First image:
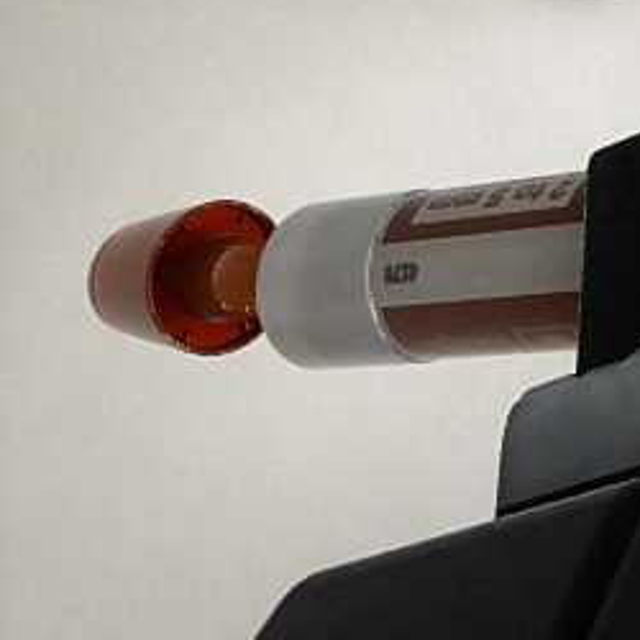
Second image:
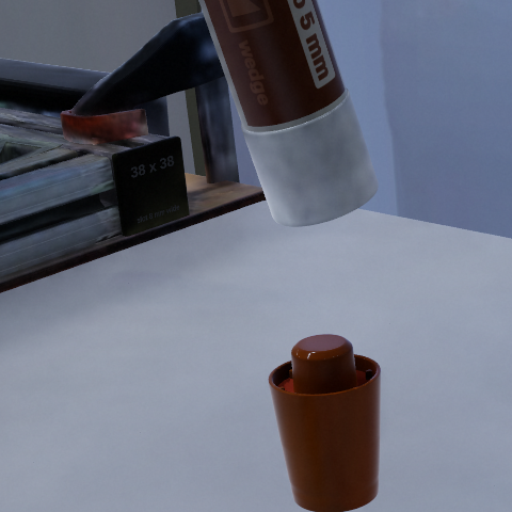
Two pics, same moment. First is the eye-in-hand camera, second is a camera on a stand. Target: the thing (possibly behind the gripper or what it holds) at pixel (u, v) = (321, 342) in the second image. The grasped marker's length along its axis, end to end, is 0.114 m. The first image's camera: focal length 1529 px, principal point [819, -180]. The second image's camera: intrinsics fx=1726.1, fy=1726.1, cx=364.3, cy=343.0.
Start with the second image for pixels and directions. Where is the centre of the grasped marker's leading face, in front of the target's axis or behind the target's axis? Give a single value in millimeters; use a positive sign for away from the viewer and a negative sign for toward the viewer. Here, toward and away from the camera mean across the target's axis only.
1.2
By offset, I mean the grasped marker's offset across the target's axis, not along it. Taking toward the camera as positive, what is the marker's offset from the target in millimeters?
-1.2 mm
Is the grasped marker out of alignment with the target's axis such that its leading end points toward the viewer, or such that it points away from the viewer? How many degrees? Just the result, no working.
6 deg away
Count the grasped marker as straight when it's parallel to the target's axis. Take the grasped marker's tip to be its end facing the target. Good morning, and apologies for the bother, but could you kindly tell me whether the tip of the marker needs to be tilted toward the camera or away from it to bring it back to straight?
Toward
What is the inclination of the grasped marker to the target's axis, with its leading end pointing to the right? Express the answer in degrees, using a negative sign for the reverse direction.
12
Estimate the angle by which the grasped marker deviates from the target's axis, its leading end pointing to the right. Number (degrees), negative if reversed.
12
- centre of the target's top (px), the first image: [242, 276]
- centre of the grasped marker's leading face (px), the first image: [319, 285]
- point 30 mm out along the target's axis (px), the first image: [374, 276]
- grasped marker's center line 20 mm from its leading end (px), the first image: [454, 271]
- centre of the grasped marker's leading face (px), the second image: [325, 201]
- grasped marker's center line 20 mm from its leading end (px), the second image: [287, 88]
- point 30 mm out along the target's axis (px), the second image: [304, 167]
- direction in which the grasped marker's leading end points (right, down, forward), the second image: [0.29, 0.85, 0.44]
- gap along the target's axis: 23.7 mm
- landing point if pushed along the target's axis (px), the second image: [338, 338]
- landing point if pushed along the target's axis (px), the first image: [218, 284]
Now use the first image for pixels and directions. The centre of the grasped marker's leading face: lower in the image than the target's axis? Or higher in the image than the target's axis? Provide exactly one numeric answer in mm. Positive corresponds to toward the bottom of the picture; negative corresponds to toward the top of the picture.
0.9
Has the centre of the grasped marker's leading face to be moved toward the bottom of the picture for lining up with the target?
no
